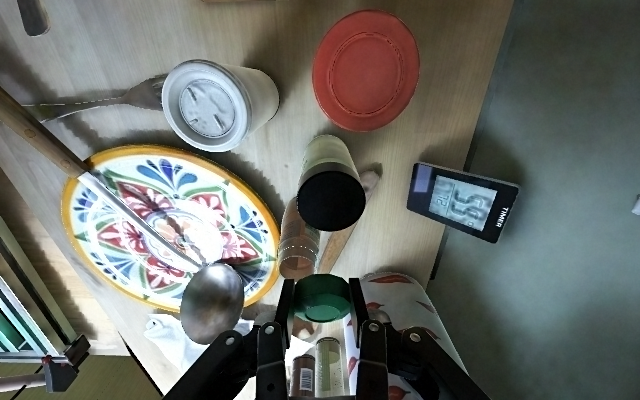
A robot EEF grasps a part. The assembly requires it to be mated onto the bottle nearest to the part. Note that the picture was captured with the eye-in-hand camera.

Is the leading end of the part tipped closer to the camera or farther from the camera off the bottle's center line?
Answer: closer
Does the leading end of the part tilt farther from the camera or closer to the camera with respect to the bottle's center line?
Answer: closer
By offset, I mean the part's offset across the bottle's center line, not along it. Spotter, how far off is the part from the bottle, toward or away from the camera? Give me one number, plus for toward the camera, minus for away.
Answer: +10.9 mm
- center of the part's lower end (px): [321, 289]
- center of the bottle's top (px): [296, 270]
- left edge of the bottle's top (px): [276, 269]
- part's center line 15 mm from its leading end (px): [322, 310]
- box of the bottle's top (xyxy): [276, 254, 317, 284]
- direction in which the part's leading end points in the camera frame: [-0.02, -0.61, 0.79]
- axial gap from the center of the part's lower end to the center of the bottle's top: 28.4 mm
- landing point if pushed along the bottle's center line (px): [321, 261]
